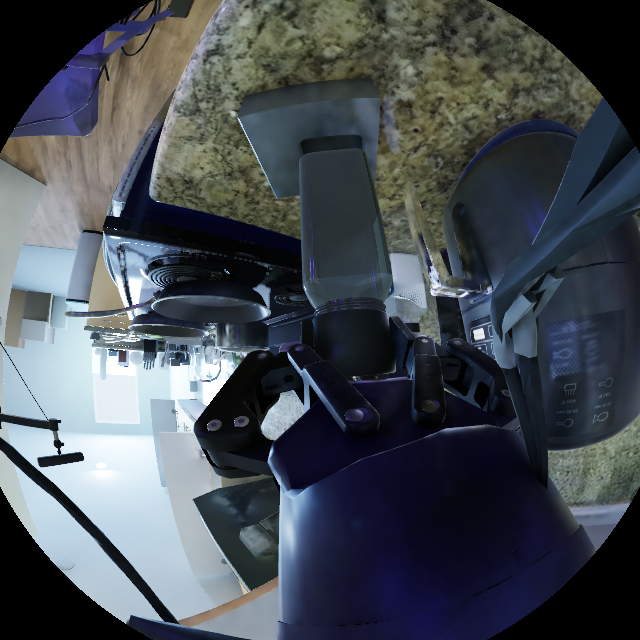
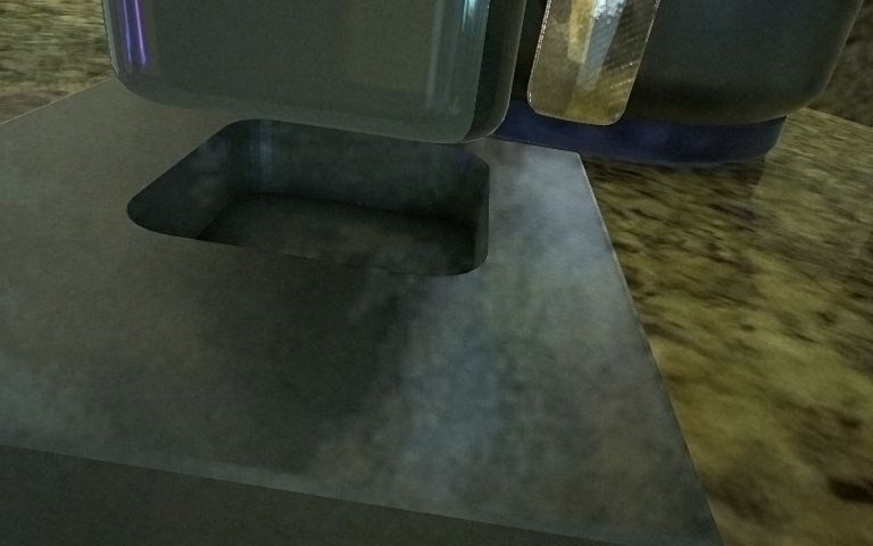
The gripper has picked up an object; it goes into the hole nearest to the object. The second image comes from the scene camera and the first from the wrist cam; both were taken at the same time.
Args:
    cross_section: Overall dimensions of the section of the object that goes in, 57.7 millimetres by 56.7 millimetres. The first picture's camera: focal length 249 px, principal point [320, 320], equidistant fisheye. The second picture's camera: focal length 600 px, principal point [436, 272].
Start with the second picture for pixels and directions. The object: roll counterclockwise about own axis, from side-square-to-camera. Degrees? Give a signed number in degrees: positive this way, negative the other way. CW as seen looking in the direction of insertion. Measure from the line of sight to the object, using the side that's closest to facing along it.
-13
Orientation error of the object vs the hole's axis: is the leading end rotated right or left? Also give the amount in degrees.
1° right
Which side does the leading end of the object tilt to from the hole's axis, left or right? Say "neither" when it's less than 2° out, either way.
neither
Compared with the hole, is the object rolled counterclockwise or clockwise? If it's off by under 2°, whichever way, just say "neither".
neither
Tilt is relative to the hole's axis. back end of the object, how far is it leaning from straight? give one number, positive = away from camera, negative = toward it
+2°
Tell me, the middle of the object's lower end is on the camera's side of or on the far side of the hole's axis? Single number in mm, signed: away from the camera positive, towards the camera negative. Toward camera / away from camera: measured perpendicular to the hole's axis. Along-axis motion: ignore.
0.0
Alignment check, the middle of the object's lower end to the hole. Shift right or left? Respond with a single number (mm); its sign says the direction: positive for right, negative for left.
-0.1
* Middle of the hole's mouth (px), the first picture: [333, 158]
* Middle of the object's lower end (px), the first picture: [334, 171]
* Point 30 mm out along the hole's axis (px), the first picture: [335, 181]
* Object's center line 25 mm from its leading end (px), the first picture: [337, 190]
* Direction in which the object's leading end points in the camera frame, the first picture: [-0.06, -0.98, 0.21]
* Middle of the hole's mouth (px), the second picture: [337, 180]
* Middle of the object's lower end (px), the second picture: [343, 91]
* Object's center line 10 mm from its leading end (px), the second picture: [346, 30]
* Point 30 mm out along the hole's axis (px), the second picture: [347, 10]
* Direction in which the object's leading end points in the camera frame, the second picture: [-0.11, 0.87, 0.48]
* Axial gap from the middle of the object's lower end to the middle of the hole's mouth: 16.9 mm
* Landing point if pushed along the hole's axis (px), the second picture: [338, 180]
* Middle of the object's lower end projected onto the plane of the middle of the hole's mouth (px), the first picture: [333, 159]
